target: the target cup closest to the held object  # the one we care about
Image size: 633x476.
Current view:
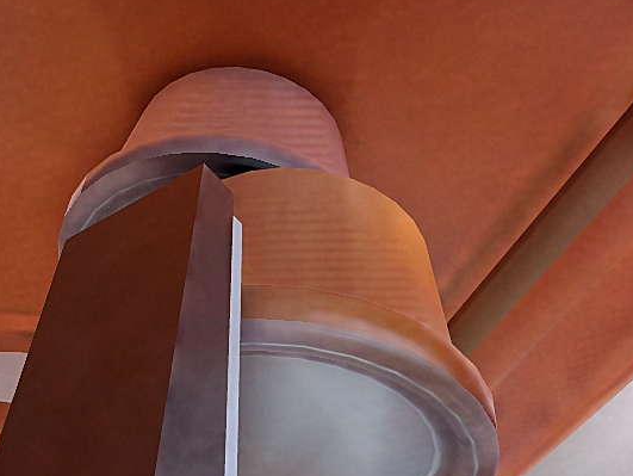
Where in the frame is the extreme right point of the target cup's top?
(382, 302)
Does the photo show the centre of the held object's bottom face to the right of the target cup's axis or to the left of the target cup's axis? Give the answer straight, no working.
right
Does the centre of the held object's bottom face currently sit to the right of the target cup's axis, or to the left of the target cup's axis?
right
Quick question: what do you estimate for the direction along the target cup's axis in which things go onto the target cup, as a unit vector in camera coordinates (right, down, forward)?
[0.09, -0.62, 0.78]
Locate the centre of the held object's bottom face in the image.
(297, 255)
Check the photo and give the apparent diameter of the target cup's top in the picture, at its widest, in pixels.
330 px
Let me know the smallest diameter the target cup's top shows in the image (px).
217 px
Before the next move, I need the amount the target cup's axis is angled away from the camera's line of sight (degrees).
50°
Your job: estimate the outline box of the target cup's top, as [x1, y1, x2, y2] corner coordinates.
[55, 158, 383, 379]
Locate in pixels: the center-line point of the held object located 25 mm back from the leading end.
(280, 453)
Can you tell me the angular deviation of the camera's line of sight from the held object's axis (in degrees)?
49°
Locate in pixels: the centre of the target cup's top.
(218, 281)
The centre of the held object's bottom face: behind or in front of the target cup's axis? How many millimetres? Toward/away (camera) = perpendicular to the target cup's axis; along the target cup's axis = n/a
in front, 8.7 mm
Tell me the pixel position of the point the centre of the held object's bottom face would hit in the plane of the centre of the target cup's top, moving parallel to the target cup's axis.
(298, 243)
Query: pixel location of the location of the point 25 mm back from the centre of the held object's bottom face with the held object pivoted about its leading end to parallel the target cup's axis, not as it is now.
(281, 451)
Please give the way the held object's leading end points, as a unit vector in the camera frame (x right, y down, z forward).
[0.10, -0.63, 0.77]
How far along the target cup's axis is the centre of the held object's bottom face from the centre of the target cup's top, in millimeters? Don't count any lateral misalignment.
1.9 mm
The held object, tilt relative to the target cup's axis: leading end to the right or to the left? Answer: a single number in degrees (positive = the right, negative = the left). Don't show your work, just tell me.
0
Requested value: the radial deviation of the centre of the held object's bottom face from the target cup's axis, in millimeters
12.6 mm
